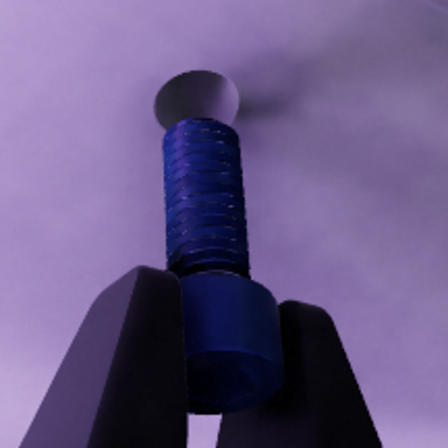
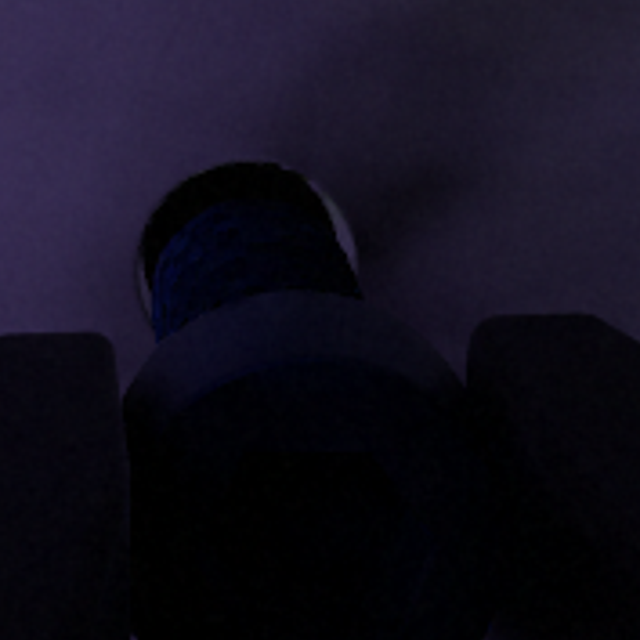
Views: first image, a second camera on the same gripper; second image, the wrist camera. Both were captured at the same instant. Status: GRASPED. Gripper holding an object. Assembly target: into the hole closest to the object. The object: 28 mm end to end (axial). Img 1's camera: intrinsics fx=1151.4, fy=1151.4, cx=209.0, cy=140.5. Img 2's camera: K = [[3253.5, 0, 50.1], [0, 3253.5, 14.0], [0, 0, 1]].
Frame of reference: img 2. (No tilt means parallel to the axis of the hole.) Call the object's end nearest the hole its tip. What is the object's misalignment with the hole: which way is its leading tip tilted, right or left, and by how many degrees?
Left, 2.5 degrees
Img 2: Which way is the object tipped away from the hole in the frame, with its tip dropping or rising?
rising
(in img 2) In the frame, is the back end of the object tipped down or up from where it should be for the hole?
down
